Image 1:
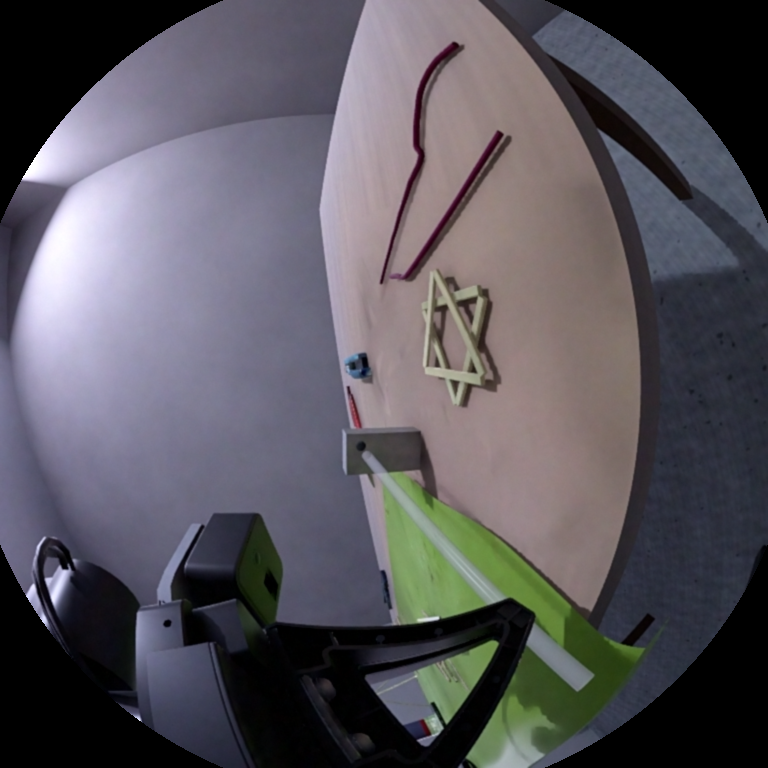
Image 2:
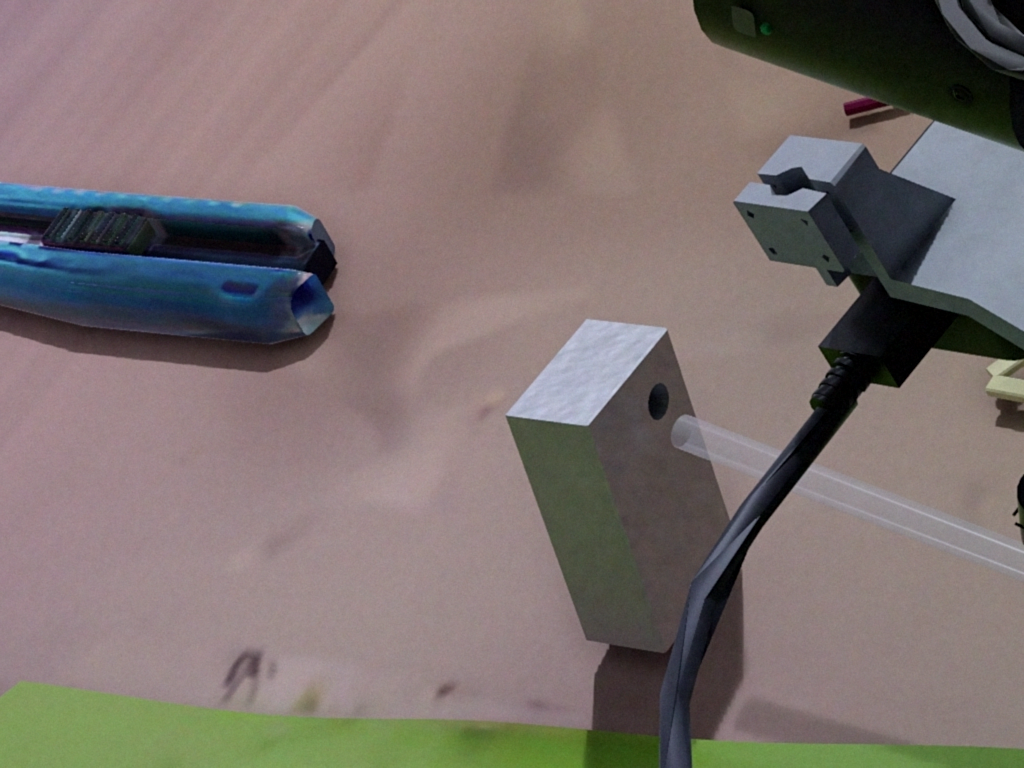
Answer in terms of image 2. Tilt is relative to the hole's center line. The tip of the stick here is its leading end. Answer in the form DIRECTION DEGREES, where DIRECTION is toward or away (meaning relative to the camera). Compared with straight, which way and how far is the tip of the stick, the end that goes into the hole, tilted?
away 2

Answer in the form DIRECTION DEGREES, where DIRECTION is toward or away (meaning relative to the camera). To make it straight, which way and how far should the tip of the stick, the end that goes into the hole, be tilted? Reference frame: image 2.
toward 2

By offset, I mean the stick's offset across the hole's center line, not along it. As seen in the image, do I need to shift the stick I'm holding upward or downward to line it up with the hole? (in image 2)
upward

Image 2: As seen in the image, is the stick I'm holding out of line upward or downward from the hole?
downward

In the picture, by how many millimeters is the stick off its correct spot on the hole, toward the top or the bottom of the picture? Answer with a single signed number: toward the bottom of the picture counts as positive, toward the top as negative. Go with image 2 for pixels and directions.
+6 mm

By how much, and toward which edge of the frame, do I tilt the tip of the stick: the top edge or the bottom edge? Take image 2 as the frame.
11° toward the bottom edge

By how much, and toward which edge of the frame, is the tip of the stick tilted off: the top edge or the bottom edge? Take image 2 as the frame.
11° toward the top edge

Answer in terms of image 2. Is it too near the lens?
Yes
